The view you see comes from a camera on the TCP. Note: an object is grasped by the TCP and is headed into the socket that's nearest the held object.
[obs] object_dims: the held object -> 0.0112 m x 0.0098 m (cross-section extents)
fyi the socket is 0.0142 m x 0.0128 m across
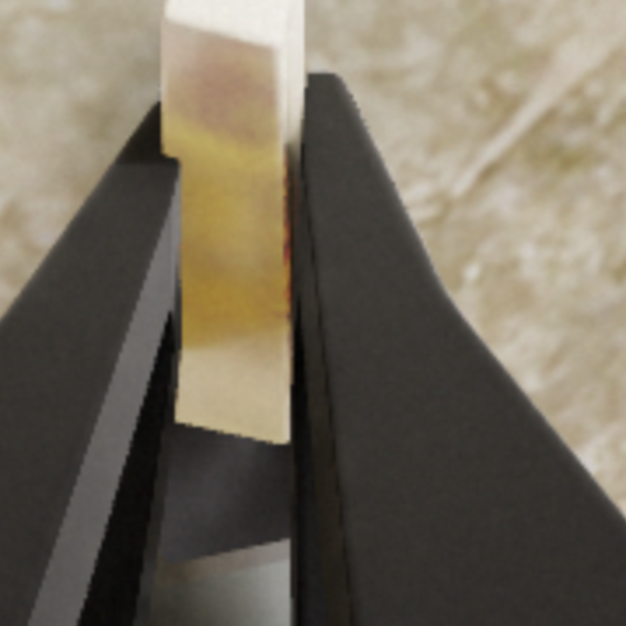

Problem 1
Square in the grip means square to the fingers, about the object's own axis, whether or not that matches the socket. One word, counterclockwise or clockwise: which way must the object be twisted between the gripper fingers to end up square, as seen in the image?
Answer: counterclockwise
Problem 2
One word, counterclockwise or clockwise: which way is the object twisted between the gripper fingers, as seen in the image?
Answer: clockwise
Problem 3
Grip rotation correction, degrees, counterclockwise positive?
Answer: +10°
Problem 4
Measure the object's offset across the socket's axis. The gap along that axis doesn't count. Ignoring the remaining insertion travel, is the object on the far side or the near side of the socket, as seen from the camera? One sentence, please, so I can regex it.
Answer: It is on the far side.
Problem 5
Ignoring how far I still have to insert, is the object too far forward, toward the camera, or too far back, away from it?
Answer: It's too far back.
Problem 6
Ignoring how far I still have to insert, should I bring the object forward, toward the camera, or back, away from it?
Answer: I should bring it forward.
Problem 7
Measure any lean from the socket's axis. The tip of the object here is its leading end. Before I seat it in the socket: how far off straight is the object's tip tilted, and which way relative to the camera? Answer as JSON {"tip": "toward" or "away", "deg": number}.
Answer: {"tip": "away", "deg": 6}
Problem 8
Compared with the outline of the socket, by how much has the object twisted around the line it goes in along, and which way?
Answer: Clockwise, 21°.
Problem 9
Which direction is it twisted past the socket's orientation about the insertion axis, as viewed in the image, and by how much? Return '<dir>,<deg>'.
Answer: clockwise,21
